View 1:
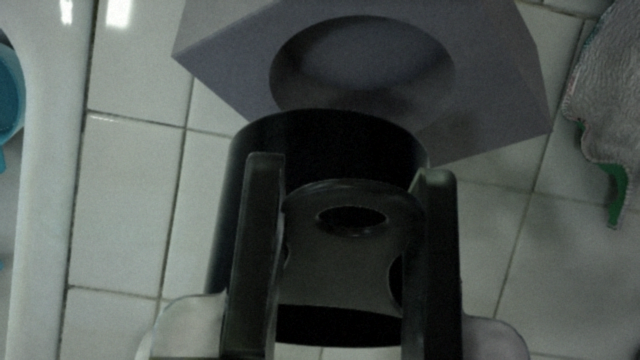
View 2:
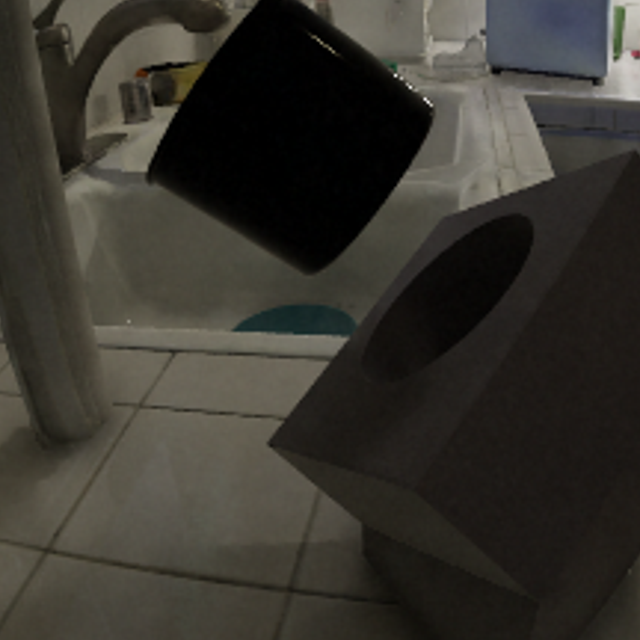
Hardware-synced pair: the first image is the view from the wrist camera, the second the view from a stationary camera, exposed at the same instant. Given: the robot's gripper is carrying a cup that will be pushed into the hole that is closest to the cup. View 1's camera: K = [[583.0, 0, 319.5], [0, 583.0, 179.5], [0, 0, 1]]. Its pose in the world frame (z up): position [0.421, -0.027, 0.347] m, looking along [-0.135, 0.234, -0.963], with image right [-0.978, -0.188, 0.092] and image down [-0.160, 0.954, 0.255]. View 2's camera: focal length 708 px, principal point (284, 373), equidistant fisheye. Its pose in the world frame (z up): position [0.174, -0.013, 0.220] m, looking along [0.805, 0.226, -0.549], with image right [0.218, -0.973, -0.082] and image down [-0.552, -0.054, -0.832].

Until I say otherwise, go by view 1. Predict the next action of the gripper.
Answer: Swing the cup's back end 9° toward the viewer, pivoting on its leading end. Shift the cup 11.2 mm to the right and 6.0 mm away from the viewer. Then push it straight in.
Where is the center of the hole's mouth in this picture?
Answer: (361, 87)
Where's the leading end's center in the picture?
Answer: (328, 155)
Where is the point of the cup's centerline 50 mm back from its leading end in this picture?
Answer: (319, 294)
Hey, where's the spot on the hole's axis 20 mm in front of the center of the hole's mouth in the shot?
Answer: (360, 127)
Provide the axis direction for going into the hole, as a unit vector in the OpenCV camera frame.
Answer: [0.06, -0.84, 0.54]
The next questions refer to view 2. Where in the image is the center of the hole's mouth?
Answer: (443, 295)
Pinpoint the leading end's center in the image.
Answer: (372, 191)
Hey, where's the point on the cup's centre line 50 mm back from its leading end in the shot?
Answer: (244, 102)
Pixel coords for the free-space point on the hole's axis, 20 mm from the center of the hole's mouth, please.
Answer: (401, 252)
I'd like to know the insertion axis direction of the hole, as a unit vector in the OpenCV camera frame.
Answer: [0.72, 0.64, 0.25]
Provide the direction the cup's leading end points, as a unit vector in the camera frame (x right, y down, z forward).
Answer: [0.82, 0.54, 0.18]
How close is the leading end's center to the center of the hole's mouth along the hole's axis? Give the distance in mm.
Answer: 38.2 mm
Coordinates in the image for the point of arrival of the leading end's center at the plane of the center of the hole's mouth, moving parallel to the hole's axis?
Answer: (452, 272)
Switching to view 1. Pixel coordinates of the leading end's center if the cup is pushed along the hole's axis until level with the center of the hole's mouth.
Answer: (333, 76)
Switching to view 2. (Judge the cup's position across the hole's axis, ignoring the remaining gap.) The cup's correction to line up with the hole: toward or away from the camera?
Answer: Toward
